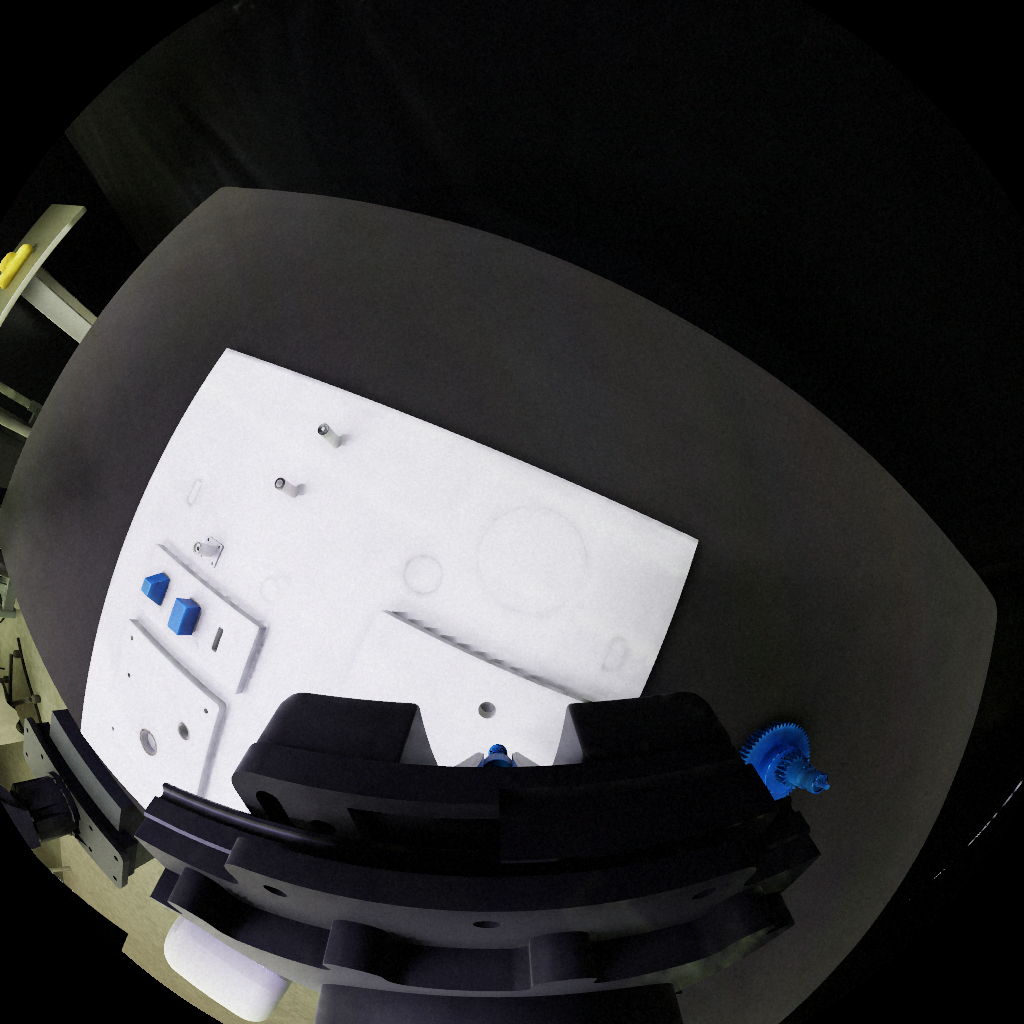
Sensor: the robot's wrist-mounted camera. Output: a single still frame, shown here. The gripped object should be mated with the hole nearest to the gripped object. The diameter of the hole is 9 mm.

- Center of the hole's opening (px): (487, 710)
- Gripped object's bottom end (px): (497, 752)
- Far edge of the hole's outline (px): (486, 718)
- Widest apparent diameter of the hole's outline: 18 px
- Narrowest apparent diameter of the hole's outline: 16 px
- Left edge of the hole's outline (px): (478, 709)
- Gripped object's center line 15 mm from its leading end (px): (497, 763)
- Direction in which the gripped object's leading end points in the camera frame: [-0.03, 0.27, 0.96]
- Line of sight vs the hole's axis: 14 deg
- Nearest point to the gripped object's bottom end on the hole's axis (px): (483, 730)
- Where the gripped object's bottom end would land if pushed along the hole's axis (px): (499, 729)

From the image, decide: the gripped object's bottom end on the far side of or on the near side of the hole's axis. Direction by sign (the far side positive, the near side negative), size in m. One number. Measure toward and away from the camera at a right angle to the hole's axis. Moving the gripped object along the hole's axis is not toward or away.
+0.010

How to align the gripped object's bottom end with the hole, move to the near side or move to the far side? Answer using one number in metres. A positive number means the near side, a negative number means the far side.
+0.010

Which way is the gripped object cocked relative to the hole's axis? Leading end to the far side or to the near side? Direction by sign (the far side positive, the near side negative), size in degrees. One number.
+2

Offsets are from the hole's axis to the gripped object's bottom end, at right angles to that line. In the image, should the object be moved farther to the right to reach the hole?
No

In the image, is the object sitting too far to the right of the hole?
Yes
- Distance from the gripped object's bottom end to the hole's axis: 0.012 m
